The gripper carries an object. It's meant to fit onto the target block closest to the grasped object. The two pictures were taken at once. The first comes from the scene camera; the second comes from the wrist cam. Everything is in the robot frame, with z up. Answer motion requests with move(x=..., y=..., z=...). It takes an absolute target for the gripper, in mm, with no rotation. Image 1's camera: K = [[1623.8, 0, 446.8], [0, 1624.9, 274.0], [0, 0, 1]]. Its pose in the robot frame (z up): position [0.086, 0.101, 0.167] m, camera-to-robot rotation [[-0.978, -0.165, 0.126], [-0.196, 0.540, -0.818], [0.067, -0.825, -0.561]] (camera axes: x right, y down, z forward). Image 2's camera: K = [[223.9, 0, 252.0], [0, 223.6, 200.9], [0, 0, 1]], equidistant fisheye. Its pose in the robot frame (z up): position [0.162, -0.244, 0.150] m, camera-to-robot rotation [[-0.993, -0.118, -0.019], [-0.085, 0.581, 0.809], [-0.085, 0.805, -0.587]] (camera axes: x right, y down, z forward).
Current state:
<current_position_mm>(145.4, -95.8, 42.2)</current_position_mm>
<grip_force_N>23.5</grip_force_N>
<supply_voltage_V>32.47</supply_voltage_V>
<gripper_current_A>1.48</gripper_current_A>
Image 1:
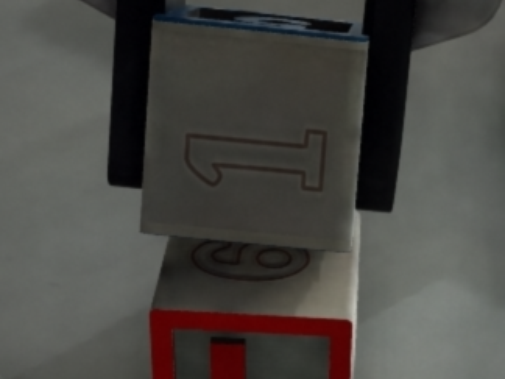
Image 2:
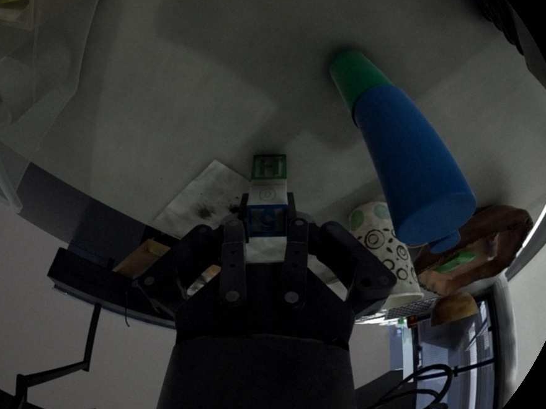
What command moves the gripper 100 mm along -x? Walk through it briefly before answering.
Now at (145.4, -95.8, 42.2)
Move by (-100.0, 0.0, 0.0)
x: 145.4 - 100.0 = 45.4
y: -95.8 + 0.0 = -95.8
z: 42.2 + 0.0 = 42.2
=> move(x=45.4, y=-95.8, z=42.2)
